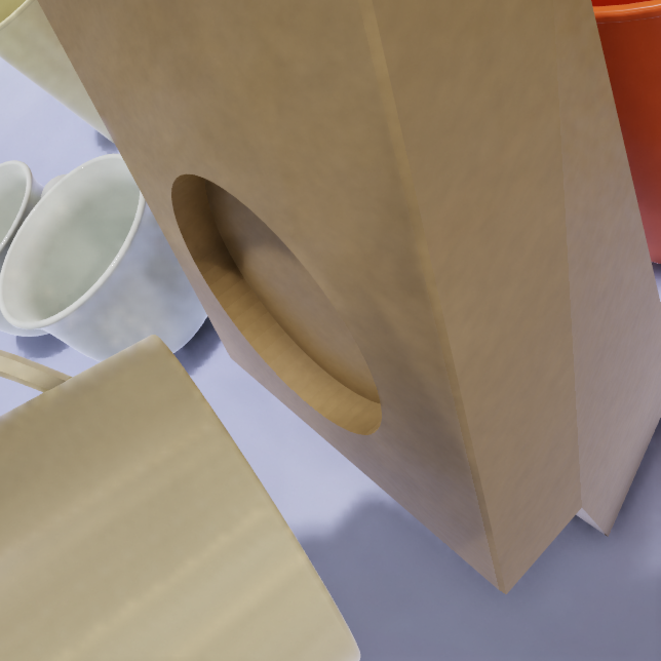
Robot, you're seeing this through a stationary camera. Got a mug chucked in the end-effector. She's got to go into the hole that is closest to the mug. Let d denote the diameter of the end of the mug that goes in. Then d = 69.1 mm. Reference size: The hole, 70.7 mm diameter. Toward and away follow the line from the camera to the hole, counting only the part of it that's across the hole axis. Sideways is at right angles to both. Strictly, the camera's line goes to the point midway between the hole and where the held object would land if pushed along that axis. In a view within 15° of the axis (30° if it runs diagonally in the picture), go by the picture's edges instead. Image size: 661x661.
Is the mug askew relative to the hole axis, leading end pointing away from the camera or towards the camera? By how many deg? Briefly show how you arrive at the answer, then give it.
If it were straight, the mug would be seen about 85° from end-on
It's seen about 87° from end-on
Its back end leans 87 - 85 = 2° away from the camera, so its leading end points towards the camera
So: towards, 2 degrees

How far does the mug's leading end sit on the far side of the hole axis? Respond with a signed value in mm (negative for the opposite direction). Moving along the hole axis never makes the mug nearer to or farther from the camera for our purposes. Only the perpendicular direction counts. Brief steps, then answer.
Leading end at (248,484), hole at (266,309)
Gap along the axis ≈ 27.6 mm
Pushed straight in, it lands at (351,392)
Its miss has a component of 13.4 px towards the camera
Scale that way ≈ 1.32 px/mm
Offset = 13.4 / 1.32 = 10.2 mm
So: -10.2

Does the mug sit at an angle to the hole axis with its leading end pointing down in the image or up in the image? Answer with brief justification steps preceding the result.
Leading end at (248,484)
30 mm back along its center line: (109,584)
If it were straight, that would be at (117,600)
The difference has a component of 16.3 px up in the image
At about 5.81 px/mm, that's 16.3 / 5.81 = 2.8 mm
Its back end leans asin(2.8 / 30) = 5° that way, so its leading end points down in the image
So: down
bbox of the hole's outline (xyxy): [171, 174, 381, 434]
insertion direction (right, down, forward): [0.76, -0.57, 0.31]
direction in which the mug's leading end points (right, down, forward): [0.82, -0.51, 0.26]
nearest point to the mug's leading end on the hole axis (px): (167,386)
